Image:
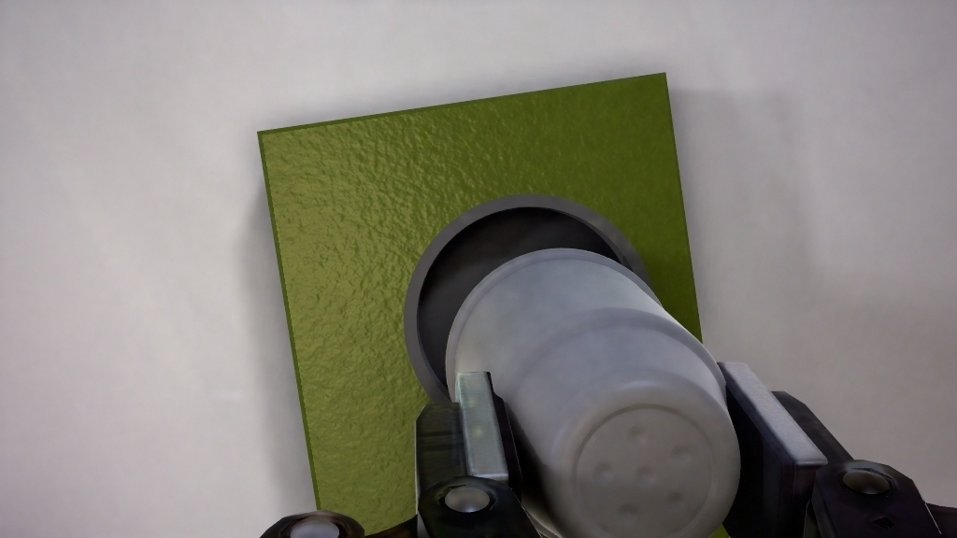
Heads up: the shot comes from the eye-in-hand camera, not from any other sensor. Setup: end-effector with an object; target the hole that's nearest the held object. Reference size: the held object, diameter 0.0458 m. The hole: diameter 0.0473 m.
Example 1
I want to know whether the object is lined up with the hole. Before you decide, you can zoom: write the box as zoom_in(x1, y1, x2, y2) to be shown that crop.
zoom_in(350, 28, 860, 538)
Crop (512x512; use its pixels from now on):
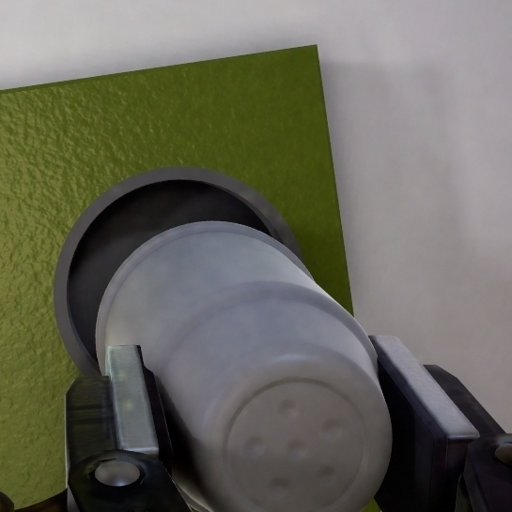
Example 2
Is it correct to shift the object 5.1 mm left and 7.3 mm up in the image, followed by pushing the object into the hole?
Not yet. Tilt the object's back end 3° left and 5° up in the image, pivoting on its leading end. Then make that move, and slide it straight in.
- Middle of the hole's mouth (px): (181, 293)
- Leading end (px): (209, 333)
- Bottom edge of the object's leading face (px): (207, 443)
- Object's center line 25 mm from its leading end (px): (232, 364)
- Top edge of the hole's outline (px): (181, 179)
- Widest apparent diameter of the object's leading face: 229 px
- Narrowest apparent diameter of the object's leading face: 220 px
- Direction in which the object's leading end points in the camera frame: [-0.08, -0.13, 0.99]
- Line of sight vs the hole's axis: 7°
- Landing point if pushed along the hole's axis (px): (205, 328)
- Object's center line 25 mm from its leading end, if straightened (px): (224, 353)
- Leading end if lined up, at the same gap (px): (184, 297)
